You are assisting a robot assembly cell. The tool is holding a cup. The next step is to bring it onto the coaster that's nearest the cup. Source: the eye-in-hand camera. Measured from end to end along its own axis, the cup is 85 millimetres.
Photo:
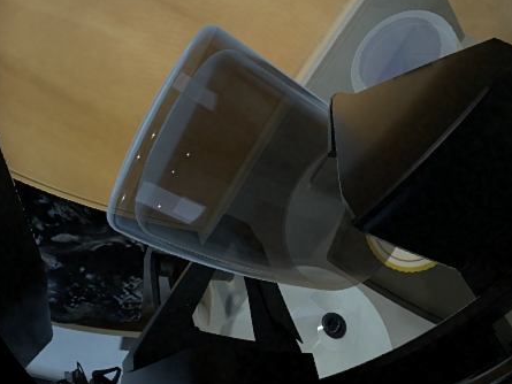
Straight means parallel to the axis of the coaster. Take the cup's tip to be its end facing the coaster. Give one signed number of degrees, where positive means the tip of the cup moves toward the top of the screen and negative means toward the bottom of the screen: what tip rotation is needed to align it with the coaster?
9
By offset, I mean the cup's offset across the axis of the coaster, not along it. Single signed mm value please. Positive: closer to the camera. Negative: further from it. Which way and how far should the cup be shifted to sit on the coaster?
-4.1
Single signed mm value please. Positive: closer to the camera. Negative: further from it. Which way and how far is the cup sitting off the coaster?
4.1
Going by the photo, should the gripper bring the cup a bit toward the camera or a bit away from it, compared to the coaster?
A bit away from the camera, 4.1 mm.
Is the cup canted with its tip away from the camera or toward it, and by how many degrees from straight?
Tip toward the camera, 5°
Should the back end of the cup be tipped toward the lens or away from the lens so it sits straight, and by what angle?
Toward the lens, 5°
